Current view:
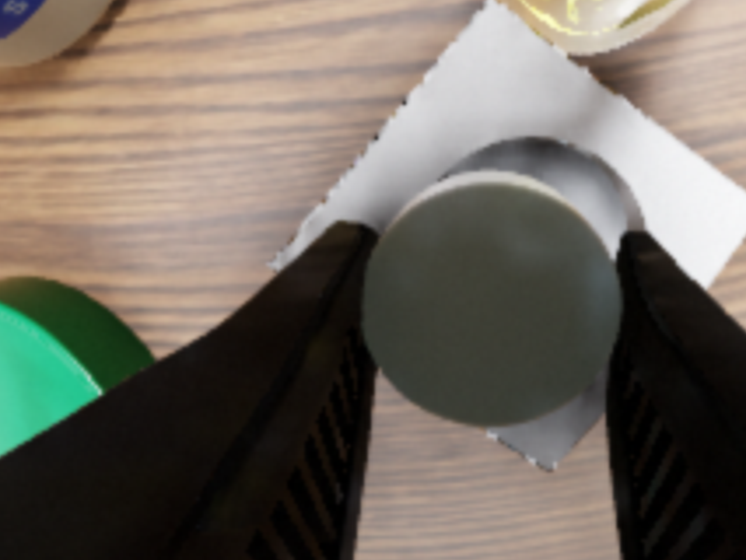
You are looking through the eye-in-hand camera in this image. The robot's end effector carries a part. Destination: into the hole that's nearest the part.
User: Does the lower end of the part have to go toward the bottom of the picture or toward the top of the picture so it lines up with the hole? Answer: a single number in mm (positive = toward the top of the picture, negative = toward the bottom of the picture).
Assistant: 3.7
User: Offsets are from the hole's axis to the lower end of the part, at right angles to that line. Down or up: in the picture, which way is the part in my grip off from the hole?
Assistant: down
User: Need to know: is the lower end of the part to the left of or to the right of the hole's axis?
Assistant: left
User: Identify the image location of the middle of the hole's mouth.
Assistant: [531, 253]
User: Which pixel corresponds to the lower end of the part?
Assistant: [489, 278]
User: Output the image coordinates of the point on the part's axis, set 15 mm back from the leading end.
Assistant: [490, 301]
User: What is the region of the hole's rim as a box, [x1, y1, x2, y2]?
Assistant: [411, 136, 648, 363]
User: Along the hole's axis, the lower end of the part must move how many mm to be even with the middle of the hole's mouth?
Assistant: Unclear when looking along the axis: roughly 0 to 7 mm. A look from the side would settle it.
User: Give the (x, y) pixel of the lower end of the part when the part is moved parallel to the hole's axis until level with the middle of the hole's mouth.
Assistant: [489, 276]
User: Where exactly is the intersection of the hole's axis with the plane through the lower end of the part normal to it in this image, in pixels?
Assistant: [532, 255]
